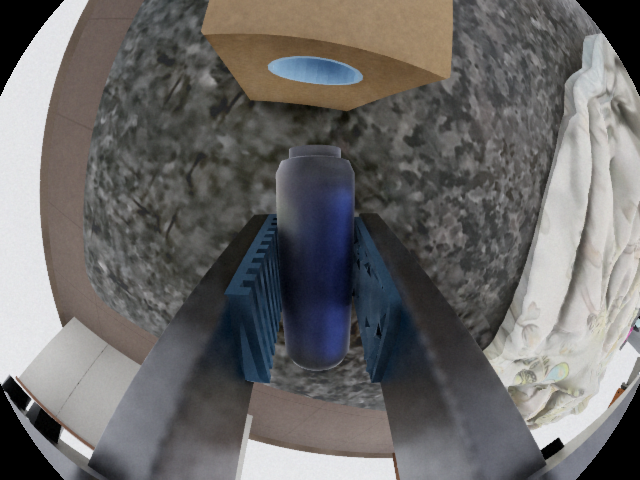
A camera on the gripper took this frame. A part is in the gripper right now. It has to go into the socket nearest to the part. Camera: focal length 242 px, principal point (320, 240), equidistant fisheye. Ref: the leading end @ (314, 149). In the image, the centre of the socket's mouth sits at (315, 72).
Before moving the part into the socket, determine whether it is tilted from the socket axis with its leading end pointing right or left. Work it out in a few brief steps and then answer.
Leading end at (314, 149)
50 mm back along its center line: (316, 317)
If it were straight, that would be at (297, 301)
The difference has a component of 19.1 px right
At about 3.04 px/mm, that's 19.1 / 3.04 = 6.3 mm
Its tail end leans asin(6.3 / 50) = 7° that way, so its leading end points left
Answer: Left

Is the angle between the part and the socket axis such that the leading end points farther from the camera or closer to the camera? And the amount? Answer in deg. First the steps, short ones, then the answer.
If it were straight, the part would be seen about 91° from end-on
It's seen about 81° from end-on
Its tail end leans 91 - 81 = 10° closer to the camera, so its leading end points farther from the camera
Answer: Farther, 10°

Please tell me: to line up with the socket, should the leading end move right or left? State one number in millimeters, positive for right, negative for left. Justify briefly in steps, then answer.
Leading end at (314, 149), socket at (315, 72)
Gap along the axis ≈ 21.6 mm
Pushed straight in, it lands at (325, 74)
Its miss has a component of 10.0 px right
Scale that way ≈ 3.74 px/mm
Offset = 10.0 / 3.74 = 2.7 mm
Answer: -2.7
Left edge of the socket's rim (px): (272, 69)
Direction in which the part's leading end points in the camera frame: [-0.01, -0.98, -0.21]
